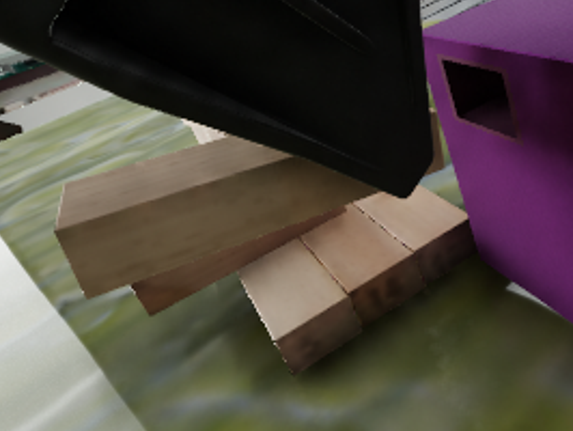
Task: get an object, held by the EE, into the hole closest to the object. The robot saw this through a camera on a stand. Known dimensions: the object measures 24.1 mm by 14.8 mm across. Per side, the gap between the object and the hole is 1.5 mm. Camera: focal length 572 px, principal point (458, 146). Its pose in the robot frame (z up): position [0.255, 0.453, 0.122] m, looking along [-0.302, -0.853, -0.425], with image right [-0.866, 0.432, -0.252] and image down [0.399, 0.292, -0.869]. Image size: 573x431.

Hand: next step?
Tilt the object's back end 8 degrees down in the image, pivoting on its leading end. Then guide it straight in.

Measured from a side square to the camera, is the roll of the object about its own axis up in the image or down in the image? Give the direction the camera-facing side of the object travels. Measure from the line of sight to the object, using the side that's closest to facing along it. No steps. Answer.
Down

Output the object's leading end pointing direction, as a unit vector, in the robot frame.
[-0.99, -0.07, -0.13]

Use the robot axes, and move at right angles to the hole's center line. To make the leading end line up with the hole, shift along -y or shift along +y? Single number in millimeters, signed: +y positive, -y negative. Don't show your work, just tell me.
0.2

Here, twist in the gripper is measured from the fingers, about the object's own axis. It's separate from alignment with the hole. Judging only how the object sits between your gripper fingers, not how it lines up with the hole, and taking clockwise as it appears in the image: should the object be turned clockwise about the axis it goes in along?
Yes

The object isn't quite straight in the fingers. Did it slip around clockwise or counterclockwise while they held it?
It slipped around counterclockwise, 5 degrees.

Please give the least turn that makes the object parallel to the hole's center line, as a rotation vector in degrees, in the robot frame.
[-1, 7, 4]
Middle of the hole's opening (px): (477, 97)
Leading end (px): (418, 126)
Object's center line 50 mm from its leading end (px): (207, 195)
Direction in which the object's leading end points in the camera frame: [0.86, -0.30, 0.41]
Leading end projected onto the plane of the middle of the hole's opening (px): (477, 96)
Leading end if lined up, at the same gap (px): (419, 126)
